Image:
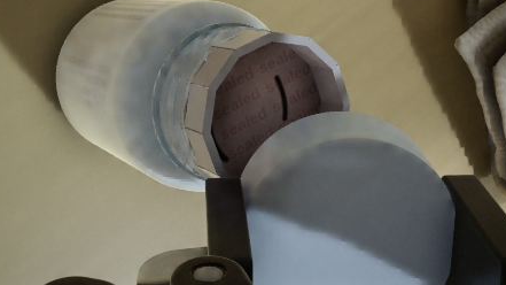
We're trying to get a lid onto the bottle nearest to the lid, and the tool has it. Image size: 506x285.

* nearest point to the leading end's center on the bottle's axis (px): (307, 125)
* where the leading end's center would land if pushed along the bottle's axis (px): (307, 195)
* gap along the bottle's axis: 11.2 mm
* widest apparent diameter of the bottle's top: 170 px
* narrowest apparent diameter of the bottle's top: 143 px
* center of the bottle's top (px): (280, 117)
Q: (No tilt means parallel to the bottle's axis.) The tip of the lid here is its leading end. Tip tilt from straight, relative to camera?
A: 21° away from the camera.
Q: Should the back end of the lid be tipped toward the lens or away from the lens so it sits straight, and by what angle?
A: Away from the lens, 21°
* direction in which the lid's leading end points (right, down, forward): [-0.02, -0.27, 0.96]
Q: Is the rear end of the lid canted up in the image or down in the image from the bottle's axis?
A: down
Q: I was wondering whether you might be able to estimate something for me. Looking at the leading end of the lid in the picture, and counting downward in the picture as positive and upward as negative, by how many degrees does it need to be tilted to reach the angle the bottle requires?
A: +18°
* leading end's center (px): (336, 207)
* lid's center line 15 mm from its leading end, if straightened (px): (378, 226)
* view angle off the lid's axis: 26°
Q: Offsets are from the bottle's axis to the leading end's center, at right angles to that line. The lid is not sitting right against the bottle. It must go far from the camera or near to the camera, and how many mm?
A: Near to the camera, by 14.1 mm.
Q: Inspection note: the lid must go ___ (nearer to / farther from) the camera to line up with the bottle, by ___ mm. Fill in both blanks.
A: Nearer to, 14.1 mm
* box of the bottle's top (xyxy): [202, 32, 350, 200]
